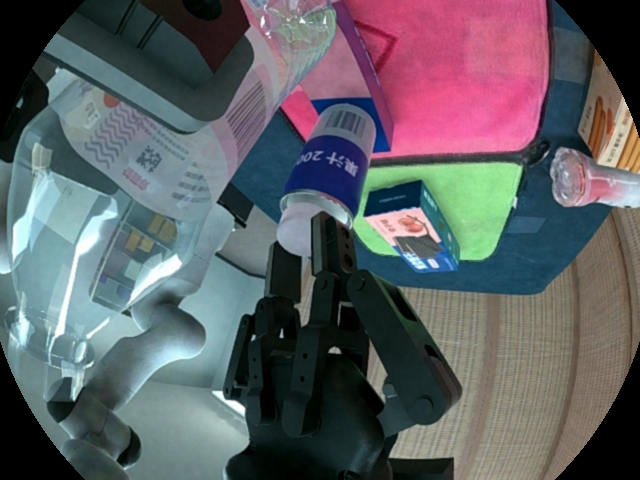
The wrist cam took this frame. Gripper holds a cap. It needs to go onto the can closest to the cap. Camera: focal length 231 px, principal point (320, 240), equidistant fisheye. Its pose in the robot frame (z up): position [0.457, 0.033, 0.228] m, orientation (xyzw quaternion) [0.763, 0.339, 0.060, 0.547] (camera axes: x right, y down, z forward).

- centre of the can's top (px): (316, 213)
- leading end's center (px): (306, 223)
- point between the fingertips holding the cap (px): (305, 242)
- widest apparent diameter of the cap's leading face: 51 px
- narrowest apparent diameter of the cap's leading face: 38 px
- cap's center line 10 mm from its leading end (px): (303, 233)
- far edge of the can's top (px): (311, 226)
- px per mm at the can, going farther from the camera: 0.7
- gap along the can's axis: 11 mm
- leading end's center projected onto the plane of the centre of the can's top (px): (311, 208)
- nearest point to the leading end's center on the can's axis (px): (311, 227)
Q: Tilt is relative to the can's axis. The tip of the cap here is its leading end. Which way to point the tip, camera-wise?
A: Toward the camera.
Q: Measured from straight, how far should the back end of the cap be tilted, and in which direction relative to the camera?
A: 22.2°, away from the camera
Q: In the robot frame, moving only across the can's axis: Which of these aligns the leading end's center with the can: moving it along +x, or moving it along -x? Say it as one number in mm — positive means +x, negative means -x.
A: 5
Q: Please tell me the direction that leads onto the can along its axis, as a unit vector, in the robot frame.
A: [0.00, 0.00, -1.00]
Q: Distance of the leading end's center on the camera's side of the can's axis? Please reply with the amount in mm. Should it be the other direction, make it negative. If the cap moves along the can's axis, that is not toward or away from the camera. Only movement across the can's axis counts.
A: 3
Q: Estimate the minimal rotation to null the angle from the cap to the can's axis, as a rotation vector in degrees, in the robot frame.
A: [22, 6, 0]
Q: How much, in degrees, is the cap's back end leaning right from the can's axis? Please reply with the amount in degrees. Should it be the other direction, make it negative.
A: 4.5
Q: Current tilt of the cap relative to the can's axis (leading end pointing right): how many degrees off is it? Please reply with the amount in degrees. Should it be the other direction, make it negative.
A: -4.5
